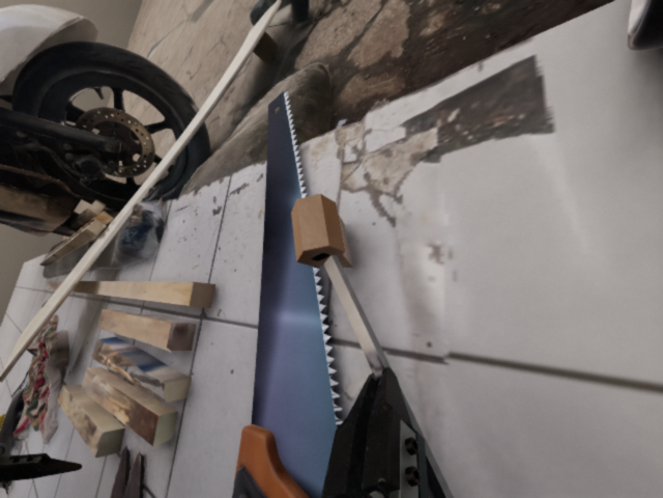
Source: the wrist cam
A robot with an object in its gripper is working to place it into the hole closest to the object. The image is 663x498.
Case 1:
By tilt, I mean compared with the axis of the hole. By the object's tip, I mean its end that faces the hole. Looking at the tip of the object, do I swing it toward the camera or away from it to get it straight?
Toward

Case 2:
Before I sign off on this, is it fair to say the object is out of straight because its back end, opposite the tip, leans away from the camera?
No

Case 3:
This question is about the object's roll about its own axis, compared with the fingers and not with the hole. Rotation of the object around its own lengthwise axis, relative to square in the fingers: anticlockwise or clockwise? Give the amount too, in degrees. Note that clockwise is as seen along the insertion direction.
Hard to tell from this view: probably between 3° clockwise and 30° anticlockwise. A closer look or another angle would help.

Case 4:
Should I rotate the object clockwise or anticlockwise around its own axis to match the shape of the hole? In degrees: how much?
Unclear from this view: somewhere between 35° clockwise and 2° clockwise. I'd look again from closer, or from another side.

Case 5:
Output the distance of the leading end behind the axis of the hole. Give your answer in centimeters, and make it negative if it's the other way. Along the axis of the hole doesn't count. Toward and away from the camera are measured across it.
-0.53

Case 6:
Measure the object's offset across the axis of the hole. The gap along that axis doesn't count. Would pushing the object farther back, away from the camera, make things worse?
No

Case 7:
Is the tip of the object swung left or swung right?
It's swung left.

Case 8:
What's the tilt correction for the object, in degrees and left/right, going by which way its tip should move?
14° right
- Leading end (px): (330, 259)
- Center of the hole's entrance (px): (320, 257)
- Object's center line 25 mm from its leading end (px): (345, 292)
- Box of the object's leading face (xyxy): [322, 254, 337, 263]
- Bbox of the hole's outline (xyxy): [310, 252, 330, 261]
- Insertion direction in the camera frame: [-0.15, -0.90, 0.41]
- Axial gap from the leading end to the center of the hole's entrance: 0.50 cm
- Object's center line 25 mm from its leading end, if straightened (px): (336, 296)
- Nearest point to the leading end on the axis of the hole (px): (321, 263)
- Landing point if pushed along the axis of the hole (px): (328, 252)
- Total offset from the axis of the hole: 0.80 cm
